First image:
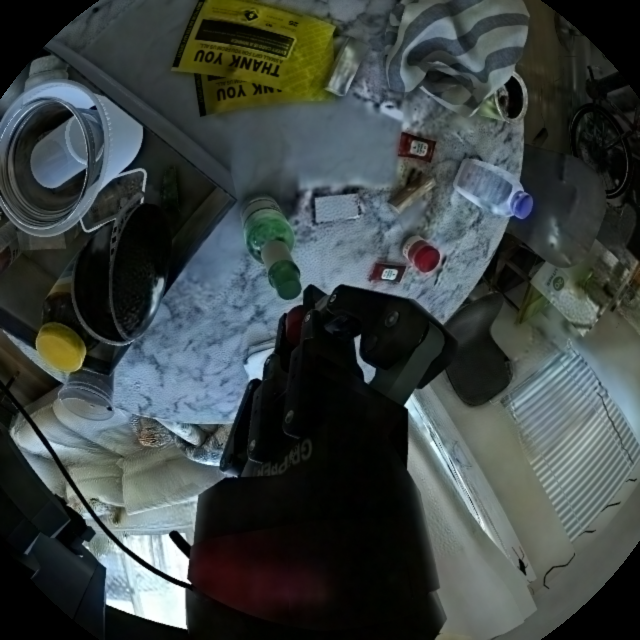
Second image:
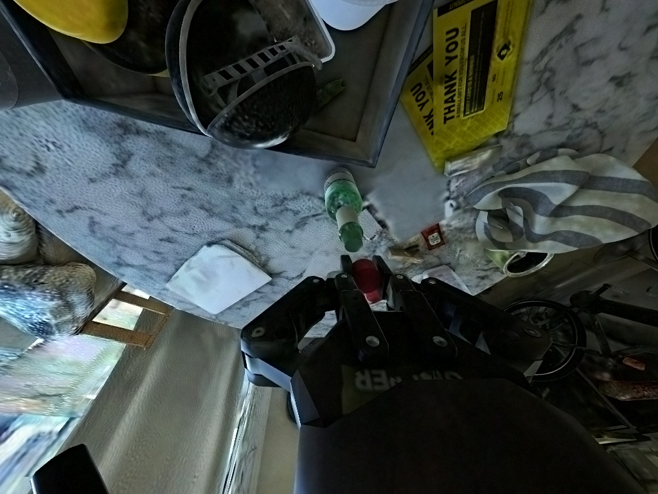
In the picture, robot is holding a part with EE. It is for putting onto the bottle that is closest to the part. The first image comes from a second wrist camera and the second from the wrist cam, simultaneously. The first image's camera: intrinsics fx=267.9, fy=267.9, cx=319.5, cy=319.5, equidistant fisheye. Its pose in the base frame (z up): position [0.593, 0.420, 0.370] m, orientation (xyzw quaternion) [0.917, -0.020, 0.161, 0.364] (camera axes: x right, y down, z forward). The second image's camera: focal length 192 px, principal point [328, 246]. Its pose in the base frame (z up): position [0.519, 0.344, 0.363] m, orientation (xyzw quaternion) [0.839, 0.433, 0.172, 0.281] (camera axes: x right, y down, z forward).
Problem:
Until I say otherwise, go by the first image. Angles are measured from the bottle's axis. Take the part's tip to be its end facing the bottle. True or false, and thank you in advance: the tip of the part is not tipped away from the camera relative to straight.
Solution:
False
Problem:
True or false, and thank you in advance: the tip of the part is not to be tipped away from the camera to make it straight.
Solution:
True
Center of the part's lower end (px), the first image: [304, 319]
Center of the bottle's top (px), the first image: [290, 290]
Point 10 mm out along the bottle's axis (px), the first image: [293, 298]
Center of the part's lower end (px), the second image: [362, 270]
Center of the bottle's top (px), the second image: [353, 245]
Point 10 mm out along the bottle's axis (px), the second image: [355, 252]
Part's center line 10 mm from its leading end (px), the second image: [364, 277]
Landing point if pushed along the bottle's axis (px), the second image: [356, 245]
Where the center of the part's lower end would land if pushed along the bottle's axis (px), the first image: [291, 287]
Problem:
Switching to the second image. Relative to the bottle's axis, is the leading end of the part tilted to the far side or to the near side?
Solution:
Far side
